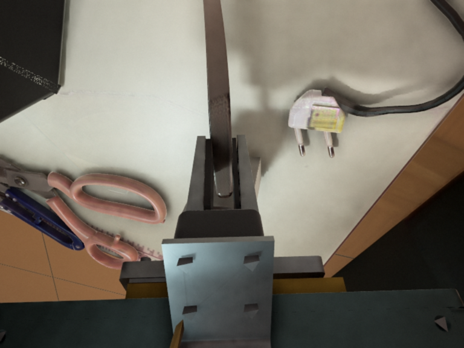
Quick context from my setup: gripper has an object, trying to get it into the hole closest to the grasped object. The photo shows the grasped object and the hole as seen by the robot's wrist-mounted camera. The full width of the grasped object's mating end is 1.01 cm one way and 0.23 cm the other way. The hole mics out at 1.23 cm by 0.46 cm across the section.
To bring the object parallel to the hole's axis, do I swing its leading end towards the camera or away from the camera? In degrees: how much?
1 degree away
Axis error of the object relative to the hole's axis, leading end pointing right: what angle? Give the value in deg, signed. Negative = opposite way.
0
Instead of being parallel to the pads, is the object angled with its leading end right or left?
right
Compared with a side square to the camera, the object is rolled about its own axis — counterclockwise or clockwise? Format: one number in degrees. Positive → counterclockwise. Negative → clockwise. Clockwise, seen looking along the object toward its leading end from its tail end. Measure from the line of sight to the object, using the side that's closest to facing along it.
-2
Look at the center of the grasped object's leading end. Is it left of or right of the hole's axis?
right
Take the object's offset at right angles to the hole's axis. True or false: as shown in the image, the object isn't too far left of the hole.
True
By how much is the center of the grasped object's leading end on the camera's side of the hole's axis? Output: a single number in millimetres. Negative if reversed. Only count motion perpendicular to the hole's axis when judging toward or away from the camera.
-6.1
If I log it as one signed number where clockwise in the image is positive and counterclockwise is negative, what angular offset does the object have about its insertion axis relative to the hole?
-12°
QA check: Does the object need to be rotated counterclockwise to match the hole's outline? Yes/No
No
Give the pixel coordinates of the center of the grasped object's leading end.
(224, 198)
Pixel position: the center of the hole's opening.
(220, 209)
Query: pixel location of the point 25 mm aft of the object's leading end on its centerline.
(221, 160)
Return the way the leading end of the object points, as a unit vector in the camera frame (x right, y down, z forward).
[0.05, 0.85, 0.52]
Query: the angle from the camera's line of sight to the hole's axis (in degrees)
52
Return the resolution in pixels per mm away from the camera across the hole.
1.1
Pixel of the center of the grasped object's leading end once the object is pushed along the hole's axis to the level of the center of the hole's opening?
(225, 202)
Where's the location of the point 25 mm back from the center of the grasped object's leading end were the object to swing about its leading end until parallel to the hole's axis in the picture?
(221, 161)
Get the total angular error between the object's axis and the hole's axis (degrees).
1
